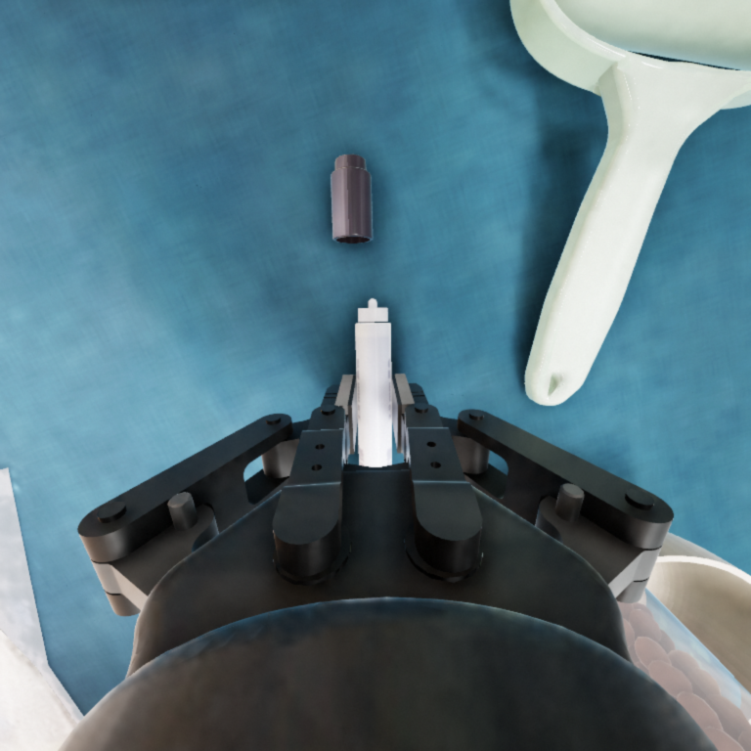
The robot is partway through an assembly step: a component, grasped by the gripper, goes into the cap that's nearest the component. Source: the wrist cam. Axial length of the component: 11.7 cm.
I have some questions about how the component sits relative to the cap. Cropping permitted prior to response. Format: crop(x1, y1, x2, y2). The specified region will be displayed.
crop(250, 200, 470, 420)
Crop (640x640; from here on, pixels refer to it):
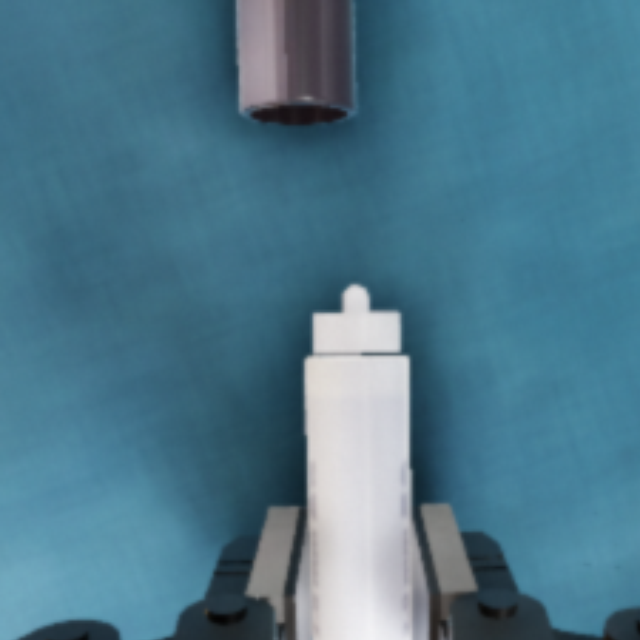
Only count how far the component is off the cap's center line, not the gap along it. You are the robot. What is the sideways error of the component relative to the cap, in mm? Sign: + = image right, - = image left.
+8.2 mm
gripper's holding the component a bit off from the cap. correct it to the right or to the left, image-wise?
to the left
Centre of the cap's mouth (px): (298, 114)
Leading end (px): (355, 285)
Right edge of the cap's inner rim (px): (348, 114)
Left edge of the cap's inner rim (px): (249, 115)
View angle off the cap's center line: 79 degrees
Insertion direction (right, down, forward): [-0.02, -0.98, -0.21]
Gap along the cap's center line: 25.9 mm
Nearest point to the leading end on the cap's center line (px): (304, 286)
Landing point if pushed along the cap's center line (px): (352, 111)
